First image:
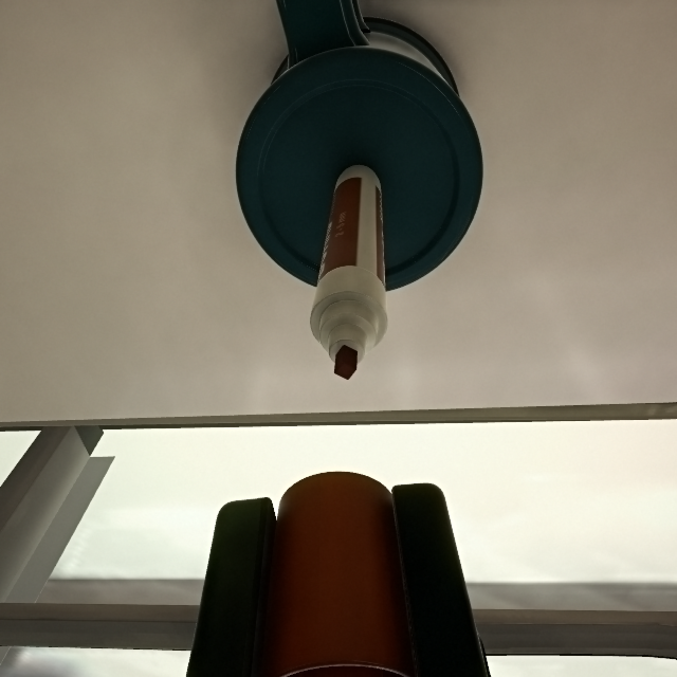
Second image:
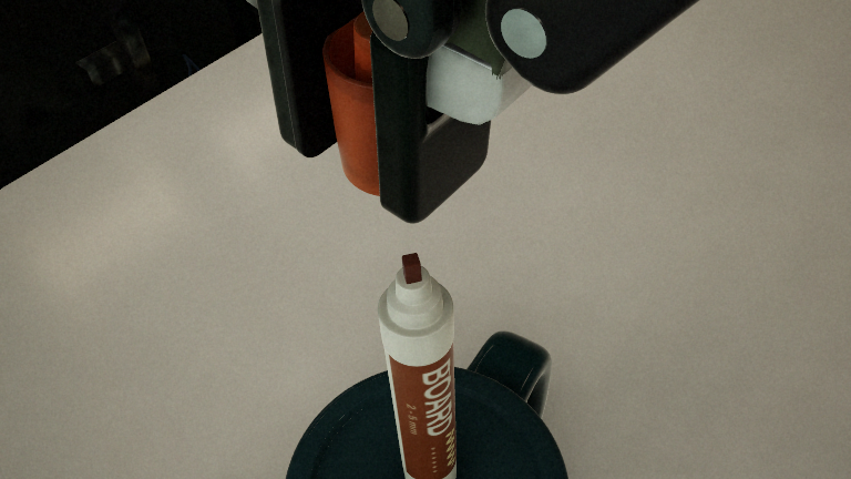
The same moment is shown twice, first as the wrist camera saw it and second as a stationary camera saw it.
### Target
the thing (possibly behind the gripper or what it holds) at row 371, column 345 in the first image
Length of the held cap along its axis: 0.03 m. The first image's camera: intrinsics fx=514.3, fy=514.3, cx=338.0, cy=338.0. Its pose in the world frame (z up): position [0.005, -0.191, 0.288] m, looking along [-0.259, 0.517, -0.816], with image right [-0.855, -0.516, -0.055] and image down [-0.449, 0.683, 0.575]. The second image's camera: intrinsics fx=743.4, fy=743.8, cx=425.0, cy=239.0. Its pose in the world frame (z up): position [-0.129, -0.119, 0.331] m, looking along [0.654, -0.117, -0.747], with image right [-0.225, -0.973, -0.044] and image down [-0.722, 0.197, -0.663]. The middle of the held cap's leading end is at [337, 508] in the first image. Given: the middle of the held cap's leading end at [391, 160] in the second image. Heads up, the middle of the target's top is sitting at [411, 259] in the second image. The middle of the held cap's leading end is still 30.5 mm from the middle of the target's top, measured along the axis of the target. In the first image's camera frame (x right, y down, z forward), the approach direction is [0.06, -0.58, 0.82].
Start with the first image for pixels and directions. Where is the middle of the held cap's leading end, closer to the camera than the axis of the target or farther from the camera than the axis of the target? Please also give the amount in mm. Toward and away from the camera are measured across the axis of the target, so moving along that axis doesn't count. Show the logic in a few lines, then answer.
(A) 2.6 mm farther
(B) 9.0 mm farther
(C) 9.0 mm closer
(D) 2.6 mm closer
The first image: leading end at [337, 508], target at [345, 371]
The second image: leading end at [391, 160], target at [411, 259]
Let g be the gap along the axis, d the offset away from the first image's camera, and s the offset to the right in the first image
s ≈ 0.2 mm
In the first image it looks 21.2 mm out along the axis: 0.63 g + 0.78 d = 21.2
In the second image it looks 18.4 mm out along the axis: 0.65 g - 0.46 d - 0.61 s = 18.4
Solving: g = 30.4 mm, d = 2.6 mm
Answer: A
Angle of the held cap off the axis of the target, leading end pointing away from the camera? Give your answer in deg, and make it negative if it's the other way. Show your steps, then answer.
Leading end at [337, 508]
20 mm back along its center line: [340, 645]
If it were straight, that would be at [327, 644]
The difference has a component of 1.0 px farther from the camera
At about 3.8 px/mm, that's 1.0 / 3.8 = 0.3 mm
Its rear end leans asin(0.3 / 20) = 1° that way, so its leading end points closer to the camera
Answer: -1
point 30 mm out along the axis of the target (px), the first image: [336, 494]
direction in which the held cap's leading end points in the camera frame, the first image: [-0.02, -0.59, 0.81]
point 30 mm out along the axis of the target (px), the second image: [401, 155]
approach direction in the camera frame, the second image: [0.04, 0.66, 0.75]
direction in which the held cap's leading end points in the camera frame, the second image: [0.00, 0.61, 0.79]
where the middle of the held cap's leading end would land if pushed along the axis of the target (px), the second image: [402, 266]
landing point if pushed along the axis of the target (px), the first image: [345, 381]
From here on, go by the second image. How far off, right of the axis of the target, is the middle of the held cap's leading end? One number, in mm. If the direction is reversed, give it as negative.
-2.0
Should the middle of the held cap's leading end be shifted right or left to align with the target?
right
